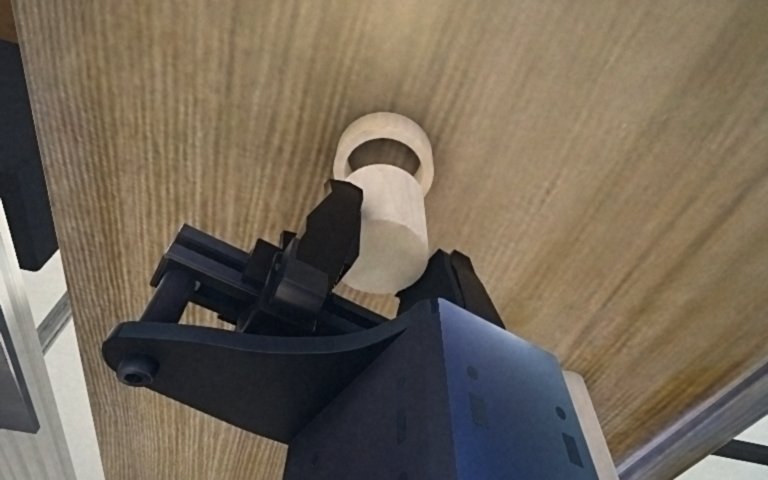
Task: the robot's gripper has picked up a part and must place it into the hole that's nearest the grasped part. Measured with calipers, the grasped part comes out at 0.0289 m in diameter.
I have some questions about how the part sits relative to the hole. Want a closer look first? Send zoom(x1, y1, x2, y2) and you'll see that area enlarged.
zoom(240, 60, 510, 330)
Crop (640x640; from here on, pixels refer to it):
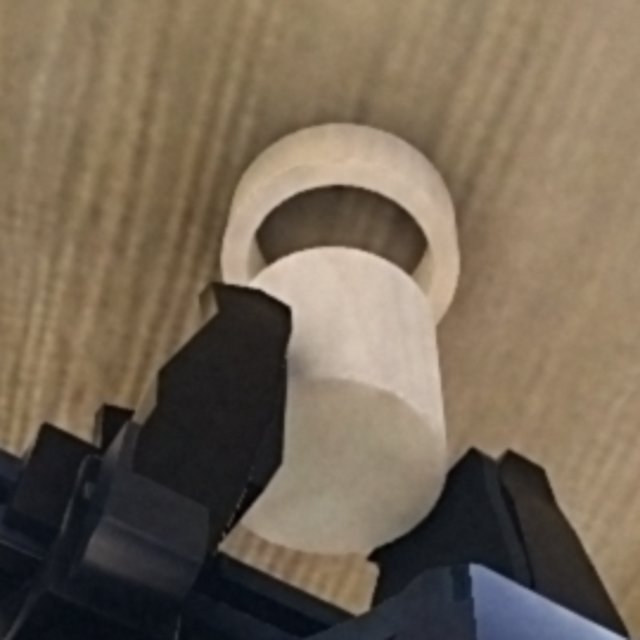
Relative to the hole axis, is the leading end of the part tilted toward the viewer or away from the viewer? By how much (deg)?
1° away
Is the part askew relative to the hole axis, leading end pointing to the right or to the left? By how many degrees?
1° left
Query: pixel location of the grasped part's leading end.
(333,336)
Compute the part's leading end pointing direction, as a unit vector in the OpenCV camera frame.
[0.01, -0.61, 0.79]
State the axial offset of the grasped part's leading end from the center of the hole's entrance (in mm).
33.6
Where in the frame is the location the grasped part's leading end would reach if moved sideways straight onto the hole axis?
(333,387)
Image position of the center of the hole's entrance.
(339,271)
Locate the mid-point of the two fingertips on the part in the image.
(333,423)
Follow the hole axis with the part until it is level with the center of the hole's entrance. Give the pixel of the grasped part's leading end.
(340,223)
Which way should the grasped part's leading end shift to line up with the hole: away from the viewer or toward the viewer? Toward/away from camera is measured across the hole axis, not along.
Away
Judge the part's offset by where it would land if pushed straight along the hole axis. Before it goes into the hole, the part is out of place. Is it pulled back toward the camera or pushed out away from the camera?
Pulled back
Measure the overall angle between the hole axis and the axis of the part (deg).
1
